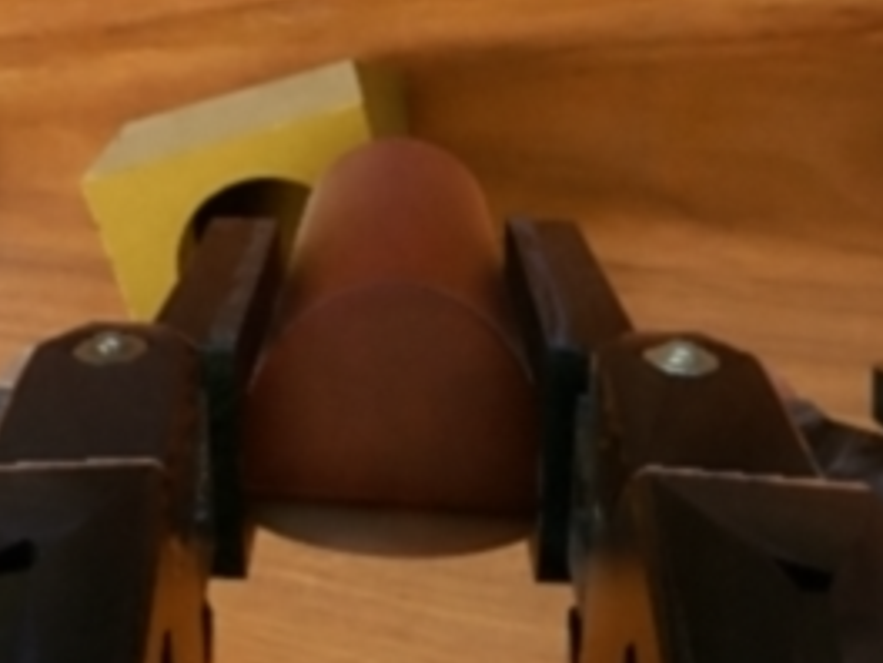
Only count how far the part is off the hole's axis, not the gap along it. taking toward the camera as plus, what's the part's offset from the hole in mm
+5.5 mm
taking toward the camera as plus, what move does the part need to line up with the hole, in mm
-5.5 mm
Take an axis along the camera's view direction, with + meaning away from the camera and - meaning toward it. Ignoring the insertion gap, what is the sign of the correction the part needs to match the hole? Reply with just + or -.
+
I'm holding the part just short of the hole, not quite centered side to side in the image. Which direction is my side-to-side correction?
Leftward.
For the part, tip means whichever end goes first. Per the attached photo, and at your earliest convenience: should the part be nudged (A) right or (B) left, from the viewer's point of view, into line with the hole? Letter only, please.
B
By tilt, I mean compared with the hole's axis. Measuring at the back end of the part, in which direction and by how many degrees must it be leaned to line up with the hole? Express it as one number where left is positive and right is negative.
-4.8°
